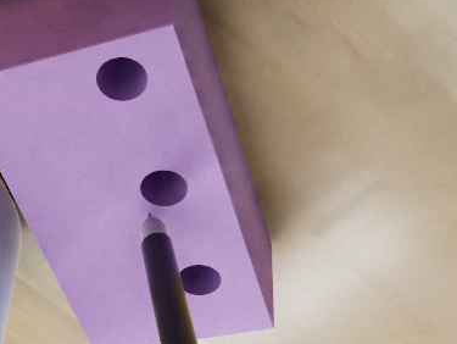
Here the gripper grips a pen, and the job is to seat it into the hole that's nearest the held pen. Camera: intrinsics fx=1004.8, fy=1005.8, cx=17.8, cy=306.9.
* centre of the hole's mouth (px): (163, 188)
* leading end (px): (149, 213)
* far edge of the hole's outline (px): (162, 206)
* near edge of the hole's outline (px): (165, 170)
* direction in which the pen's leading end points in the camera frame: [-0.01, -0.57, 0.82]
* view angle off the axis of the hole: 41°
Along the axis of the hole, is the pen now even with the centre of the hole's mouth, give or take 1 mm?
yes
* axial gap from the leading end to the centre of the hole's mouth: 0.7 mm
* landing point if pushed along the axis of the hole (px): (149, 211)
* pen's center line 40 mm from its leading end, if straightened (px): (138, 338)
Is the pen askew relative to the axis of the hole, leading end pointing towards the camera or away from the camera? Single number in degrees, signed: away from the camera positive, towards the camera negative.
13
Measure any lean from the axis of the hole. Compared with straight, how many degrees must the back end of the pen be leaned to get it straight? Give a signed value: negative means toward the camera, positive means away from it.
+13°
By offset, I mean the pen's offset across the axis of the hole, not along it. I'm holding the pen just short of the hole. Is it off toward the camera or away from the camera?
It's off away from the camera.
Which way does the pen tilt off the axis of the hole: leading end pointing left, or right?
left
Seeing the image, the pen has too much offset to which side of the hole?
The left
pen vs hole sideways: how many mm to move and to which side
3.0 mm, right
